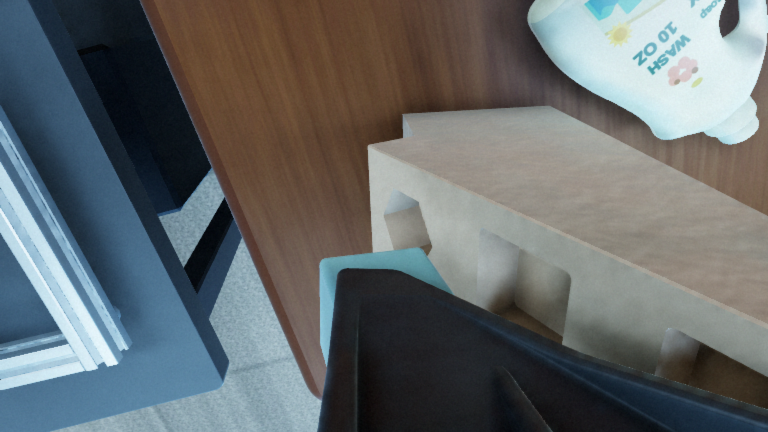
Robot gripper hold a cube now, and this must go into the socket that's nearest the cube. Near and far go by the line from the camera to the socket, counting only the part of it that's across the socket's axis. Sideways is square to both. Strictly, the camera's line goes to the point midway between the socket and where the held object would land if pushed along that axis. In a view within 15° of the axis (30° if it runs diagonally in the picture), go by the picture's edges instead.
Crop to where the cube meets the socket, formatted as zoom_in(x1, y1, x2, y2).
zoom_in(290, 82, 640, 432)
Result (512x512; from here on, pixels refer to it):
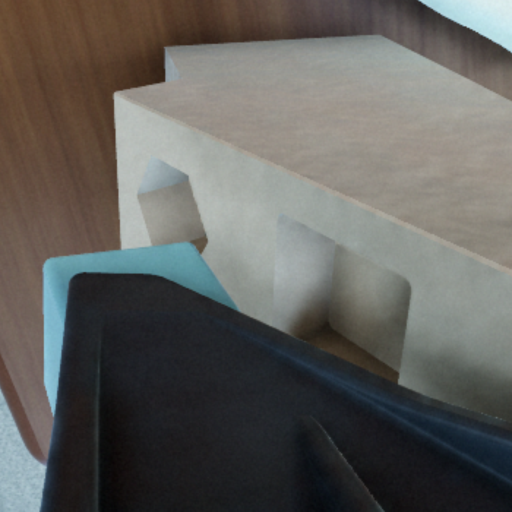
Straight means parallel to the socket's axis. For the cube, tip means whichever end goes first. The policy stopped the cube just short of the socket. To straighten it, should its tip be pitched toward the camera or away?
Its tip should be pitched away from the camera.
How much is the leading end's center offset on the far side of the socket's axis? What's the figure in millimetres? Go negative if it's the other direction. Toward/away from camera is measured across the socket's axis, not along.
2.6
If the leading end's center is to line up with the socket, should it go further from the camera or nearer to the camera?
Nearer
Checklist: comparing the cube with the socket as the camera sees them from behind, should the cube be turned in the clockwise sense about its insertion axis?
No
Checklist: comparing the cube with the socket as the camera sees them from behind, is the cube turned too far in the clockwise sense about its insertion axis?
Yes
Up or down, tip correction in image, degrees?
Up 12°
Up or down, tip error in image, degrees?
Down 12°
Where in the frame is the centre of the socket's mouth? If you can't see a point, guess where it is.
(331, 321)
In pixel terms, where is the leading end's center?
(214, 347)
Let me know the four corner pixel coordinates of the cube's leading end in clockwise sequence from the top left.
(193, 237), (259, 330), (236, 466), (180, 360)
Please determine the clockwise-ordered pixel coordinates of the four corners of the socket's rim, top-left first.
(277, 210), (412, 281), (389, 442), (270, 351)
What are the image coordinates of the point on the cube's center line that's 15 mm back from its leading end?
(115, 363)
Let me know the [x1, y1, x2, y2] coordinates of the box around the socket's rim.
[270, 210, 412, 442]
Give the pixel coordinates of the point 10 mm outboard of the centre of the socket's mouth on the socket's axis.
(281, 343)
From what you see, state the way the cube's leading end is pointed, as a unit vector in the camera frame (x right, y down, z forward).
[0.95, -0.09, 0.29]
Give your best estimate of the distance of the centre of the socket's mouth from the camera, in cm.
11.4 cm
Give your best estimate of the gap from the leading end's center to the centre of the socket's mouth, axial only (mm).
19.4
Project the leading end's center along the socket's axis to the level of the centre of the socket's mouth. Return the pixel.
(312, 306)
